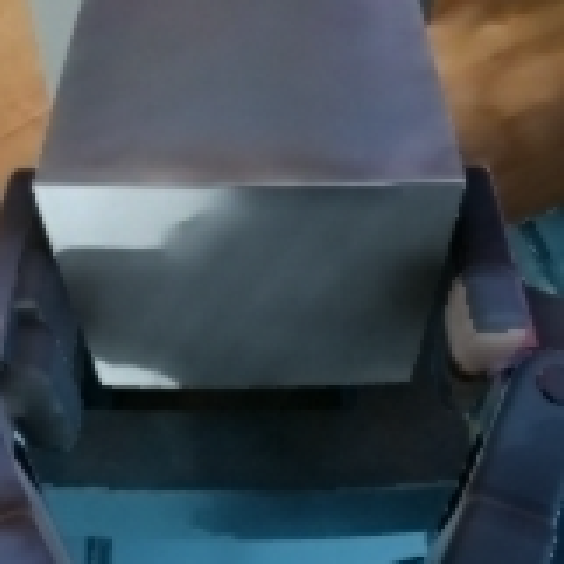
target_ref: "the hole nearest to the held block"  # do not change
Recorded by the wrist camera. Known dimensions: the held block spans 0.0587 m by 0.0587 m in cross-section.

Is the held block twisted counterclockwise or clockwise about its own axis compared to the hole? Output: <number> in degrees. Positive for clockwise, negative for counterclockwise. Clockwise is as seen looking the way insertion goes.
0
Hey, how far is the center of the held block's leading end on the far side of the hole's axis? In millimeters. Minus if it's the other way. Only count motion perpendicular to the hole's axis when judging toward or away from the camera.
-6.9
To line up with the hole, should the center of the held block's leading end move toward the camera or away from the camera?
Away
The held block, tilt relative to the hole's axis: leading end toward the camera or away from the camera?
Toward
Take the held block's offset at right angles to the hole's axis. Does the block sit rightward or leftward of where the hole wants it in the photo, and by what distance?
Rightward, 8.2 mm
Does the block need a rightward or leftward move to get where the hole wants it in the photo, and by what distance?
Leftward, 8.2 mm
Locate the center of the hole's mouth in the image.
(219, 294)
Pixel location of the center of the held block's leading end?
(254, 264)
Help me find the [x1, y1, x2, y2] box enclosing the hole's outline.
[79, 192, 359, 408]
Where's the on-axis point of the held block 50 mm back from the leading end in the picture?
(249, 86)
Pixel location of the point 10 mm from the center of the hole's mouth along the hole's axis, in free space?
(217, 271)
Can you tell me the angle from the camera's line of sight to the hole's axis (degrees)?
32°
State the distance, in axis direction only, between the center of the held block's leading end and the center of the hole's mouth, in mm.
22.5 mm
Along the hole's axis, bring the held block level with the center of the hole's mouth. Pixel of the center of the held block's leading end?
(256, 317)
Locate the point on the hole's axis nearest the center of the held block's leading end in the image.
(214, 239)
